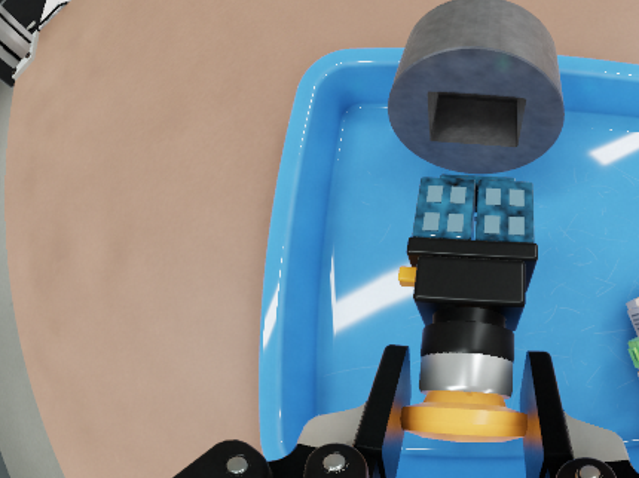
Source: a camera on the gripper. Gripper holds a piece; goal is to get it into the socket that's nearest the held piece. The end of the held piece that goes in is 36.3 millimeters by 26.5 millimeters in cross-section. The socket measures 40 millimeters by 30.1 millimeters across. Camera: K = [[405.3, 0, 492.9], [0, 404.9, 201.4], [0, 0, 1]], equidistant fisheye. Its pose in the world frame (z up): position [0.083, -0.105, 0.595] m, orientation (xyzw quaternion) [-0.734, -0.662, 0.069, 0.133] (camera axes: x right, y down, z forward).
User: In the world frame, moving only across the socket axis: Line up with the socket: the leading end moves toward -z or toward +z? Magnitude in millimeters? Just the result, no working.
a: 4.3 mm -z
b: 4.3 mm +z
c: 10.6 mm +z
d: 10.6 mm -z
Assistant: d
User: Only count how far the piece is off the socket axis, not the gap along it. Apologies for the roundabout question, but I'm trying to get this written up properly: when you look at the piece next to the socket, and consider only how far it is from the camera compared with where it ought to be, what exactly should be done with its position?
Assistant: Move it farther from the camera
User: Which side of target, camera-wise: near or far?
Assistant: Near.
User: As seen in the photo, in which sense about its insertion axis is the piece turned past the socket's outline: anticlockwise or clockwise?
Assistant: anticlockwise
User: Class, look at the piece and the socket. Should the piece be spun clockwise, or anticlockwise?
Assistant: clockwise
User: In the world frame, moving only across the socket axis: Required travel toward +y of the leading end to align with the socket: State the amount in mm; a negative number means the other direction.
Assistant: -3.3
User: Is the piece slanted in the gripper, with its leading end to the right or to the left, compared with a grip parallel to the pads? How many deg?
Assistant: 0 deg
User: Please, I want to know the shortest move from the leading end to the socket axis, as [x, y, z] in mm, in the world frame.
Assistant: [2.7, -3.3, -10.6]
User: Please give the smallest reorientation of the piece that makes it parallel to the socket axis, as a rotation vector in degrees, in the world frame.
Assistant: [0, -1, 0]
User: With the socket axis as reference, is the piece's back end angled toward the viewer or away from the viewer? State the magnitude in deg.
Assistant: away, 1 deg
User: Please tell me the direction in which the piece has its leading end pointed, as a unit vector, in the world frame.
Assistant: [-0.95, 0.16, -0.28]
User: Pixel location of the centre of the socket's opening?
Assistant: (475, 120)
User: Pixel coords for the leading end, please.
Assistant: (477, 189)
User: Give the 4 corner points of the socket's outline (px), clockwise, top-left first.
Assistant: (427, 91), (526, 98), (517, 147), (429, 141)
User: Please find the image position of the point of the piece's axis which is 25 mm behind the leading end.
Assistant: (473, 256)
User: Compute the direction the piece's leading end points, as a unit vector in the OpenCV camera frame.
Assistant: [0.03, -0.84, 0.55]
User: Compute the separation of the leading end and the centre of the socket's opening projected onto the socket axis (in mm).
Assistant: 43.7 mm
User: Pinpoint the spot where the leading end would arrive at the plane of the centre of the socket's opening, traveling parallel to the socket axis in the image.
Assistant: (483, 102)
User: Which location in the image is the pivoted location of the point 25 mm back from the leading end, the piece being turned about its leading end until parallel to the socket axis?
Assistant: (473, 255)
